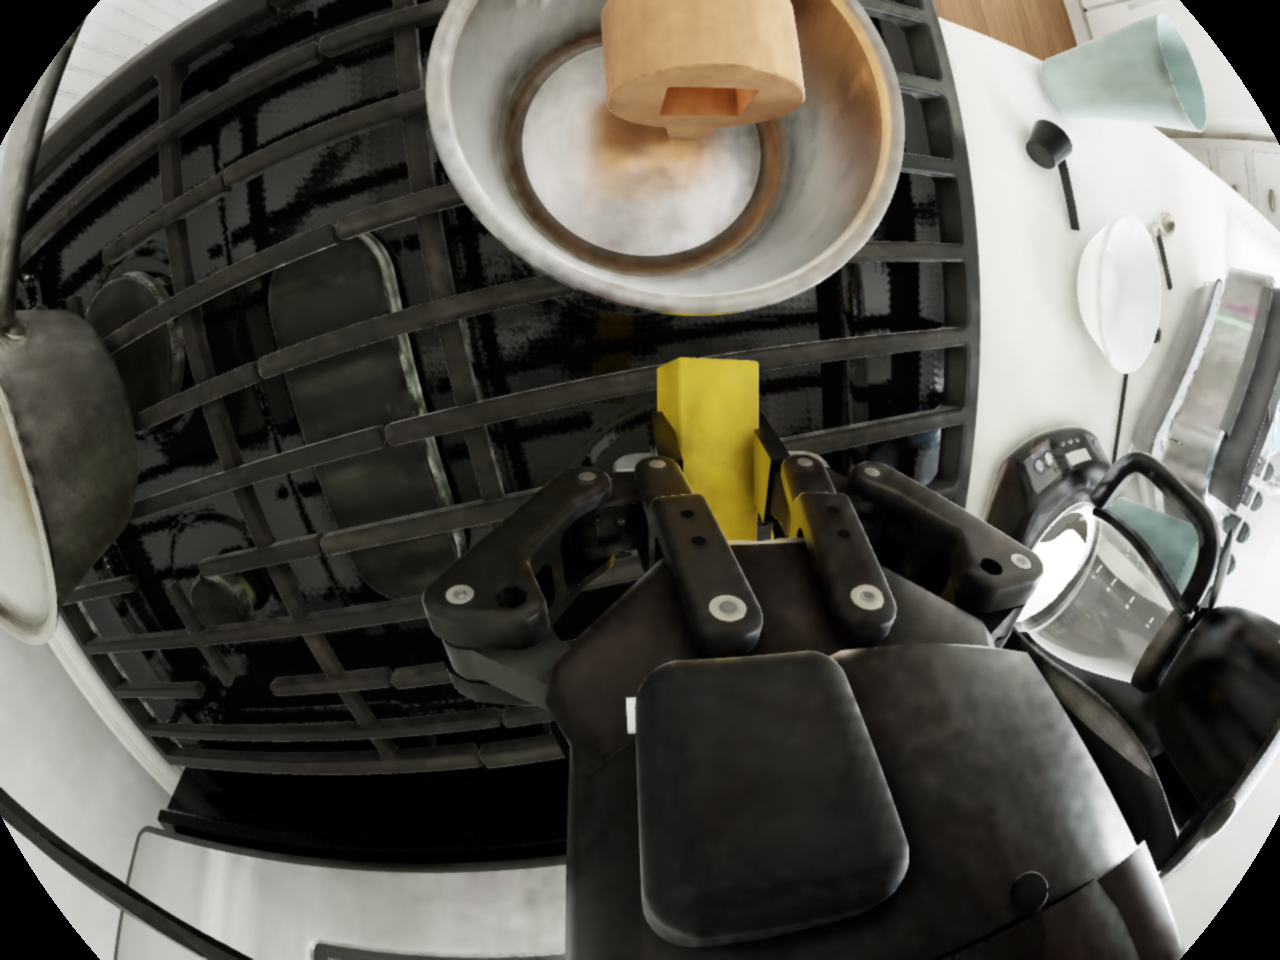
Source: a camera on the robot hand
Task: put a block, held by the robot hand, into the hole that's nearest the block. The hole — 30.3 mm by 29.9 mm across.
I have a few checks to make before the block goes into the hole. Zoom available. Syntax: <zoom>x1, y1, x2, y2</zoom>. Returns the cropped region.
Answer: <zoom>400, 0, 1050, 650</zoom>
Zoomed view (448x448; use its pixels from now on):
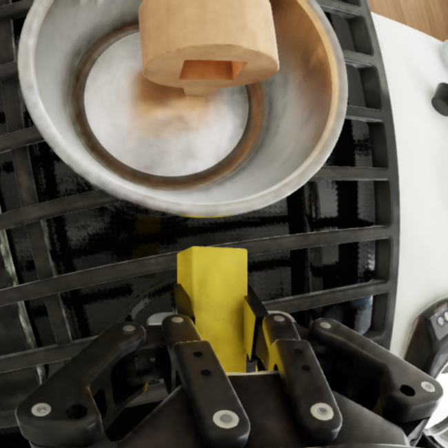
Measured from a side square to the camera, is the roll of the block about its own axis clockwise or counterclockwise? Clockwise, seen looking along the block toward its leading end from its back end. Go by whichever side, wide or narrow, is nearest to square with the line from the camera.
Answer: Clockwise
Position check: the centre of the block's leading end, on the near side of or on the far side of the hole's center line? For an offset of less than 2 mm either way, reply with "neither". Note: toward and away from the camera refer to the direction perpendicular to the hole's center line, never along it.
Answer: Near side
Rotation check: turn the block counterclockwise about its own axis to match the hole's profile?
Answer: Yes
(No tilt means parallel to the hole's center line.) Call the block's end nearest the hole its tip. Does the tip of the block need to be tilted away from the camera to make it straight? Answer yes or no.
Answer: no
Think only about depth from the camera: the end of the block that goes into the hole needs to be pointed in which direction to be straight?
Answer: Toward the camera
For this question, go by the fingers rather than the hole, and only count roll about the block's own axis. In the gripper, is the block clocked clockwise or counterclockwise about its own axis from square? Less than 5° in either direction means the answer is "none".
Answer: Clockwise
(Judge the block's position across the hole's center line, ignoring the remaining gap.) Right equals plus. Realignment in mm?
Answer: 5.6 mm
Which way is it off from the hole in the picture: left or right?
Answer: Left
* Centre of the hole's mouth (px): (211, 70)
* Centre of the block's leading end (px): (210, 250)
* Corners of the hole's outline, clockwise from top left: (184, 60), (248, 62), (233, 80), (178, 79)
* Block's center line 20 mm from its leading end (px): (210, 291)
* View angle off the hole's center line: 70°
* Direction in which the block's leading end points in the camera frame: [-0.01, -0.99, -0.11]
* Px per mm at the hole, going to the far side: 0.6
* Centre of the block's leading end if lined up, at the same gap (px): (221, 246)
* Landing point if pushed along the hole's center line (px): (198, 63)
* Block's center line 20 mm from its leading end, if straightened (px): (211, 289)
